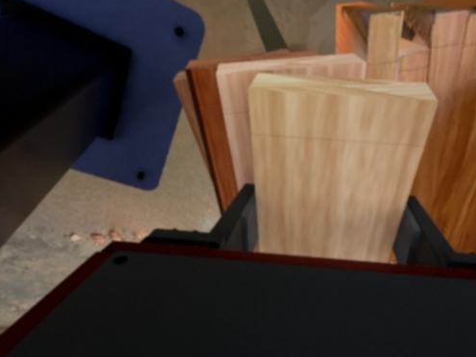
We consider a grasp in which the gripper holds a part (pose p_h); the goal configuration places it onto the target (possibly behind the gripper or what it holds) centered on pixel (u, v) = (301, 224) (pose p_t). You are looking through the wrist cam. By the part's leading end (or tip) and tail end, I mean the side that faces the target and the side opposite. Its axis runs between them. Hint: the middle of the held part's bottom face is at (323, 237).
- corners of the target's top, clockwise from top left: (215, 74), (366, 61), (347, 306), (262, 319)
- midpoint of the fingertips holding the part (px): (326, 213)
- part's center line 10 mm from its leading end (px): (322, 248)
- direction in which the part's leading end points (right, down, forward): [0.08, -0.64, 0.77]
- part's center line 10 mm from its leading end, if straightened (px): (326, 247)
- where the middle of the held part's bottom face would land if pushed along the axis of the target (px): (318, 222)
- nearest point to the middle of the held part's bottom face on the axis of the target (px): (304, 239)

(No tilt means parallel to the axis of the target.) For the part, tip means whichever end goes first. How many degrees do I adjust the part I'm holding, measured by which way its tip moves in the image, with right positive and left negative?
-14°

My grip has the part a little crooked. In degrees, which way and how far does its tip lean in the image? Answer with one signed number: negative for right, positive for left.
-14°

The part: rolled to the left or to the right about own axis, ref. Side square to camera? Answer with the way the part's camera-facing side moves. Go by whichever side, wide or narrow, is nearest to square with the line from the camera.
right

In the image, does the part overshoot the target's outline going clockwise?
Yes.
